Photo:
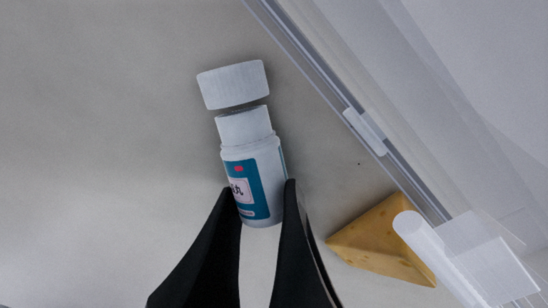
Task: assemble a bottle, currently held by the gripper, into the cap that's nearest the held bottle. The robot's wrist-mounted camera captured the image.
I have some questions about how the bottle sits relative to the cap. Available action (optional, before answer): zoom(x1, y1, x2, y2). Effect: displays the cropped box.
zoom(110, 60, 300, 250)
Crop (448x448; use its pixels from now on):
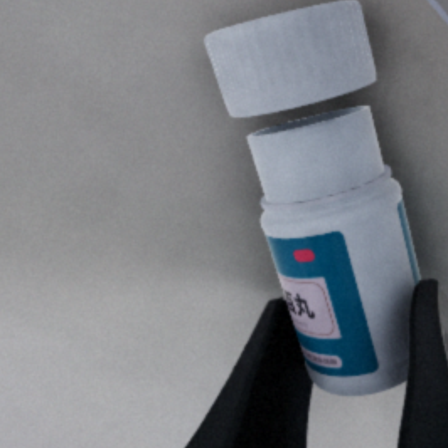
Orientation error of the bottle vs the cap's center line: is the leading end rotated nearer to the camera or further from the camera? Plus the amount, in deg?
Further, 4°
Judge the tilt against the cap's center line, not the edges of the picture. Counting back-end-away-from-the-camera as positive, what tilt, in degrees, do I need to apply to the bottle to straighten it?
4 degrees
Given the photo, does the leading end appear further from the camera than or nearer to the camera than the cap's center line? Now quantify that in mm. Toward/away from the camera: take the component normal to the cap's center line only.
Can't tell exactly from this view: somewhere between 7.0 mm nearer and 10.0 mm further. A closer look or another angle would help.
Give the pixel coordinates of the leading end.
(308, 120)
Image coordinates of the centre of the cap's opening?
(304, 96)
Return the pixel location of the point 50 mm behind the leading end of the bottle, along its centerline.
(357, 301)
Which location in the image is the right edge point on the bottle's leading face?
(369, 105)
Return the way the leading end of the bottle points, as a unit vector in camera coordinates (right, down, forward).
[-0.22, -0.93, -0.29]
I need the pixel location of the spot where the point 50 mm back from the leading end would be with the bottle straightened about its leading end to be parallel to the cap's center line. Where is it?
(358, 294)
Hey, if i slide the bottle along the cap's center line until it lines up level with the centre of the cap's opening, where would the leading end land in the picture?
(301, 96)
